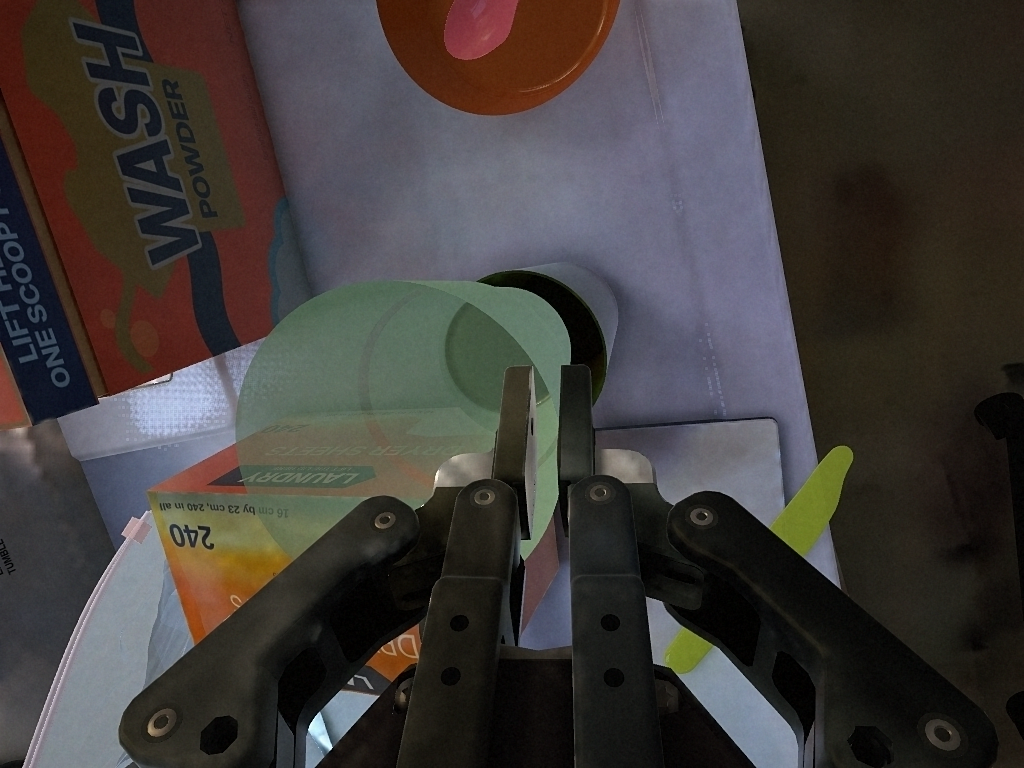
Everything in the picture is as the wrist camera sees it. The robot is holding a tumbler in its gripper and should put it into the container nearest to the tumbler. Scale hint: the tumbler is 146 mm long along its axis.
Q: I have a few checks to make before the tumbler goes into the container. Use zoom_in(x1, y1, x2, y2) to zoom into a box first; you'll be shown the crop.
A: zoom_in(300, 180, 800, 680)
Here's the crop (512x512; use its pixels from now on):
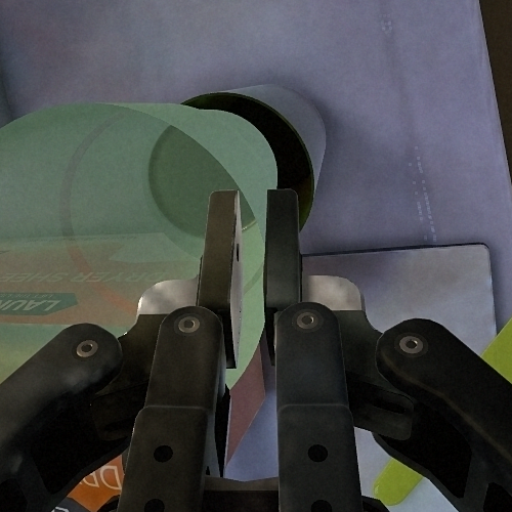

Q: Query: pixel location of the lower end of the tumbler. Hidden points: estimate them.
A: (212, 174)

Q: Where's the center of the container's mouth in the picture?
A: (225, 182)

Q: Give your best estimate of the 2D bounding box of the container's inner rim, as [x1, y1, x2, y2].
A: [144, 95, 311, 263]

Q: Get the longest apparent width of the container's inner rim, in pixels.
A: 173

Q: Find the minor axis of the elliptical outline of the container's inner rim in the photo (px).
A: 160

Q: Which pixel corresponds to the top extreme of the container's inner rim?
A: (225, 94)

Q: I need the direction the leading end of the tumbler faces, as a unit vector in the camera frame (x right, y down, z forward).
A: [0.18, -0.20, 0.96]

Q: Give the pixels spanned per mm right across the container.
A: 2.2

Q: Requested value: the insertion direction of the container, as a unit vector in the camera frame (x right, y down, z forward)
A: [0.27, -0.27, 0.93]

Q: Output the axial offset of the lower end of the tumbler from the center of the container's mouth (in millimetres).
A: 19

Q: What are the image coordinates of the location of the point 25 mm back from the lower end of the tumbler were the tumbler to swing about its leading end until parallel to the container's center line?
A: (194, 190)

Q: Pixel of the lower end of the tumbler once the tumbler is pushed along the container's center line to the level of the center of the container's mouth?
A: (224, 164)

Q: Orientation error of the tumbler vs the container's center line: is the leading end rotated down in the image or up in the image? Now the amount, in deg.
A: 4 degrees down

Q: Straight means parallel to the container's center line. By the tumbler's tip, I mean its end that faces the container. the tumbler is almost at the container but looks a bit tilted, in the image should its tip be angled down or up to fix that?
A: its tip should be angled up.

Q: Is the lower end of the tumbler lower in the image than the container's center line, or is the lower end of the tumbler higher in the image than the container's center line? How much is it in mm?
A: 8 mm higher

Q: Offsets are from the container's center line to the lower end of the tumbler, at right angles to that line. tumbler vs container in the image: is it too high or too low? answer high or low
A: high
